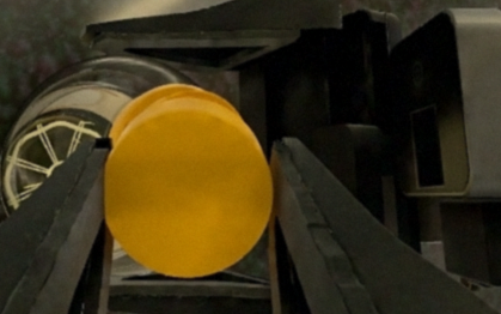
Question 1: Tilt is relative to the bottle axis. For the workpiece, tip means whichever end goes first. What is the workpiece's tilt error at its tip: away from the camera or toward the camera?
The tip is off by 22° away from the camera.
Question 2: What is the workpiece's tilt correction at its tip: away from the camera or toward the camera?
The tip needs 22° toward the camera.
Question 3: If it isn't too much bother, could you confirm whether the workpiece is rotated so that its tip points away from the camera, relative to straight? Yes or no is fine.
Yes
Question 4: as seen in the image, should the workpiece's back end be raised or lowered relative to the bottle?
it should be raised.
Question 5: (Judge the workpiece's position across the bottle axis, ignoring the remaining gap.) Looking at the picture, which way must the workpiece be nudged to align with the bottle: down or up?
Up
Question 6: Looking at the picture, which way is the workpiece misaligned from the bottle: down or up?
Down
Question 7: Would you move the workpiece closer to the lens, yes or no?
No
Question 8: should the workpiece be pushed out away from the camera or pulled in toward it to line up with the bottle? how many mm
pushed out away from the camera, 7.5 mm
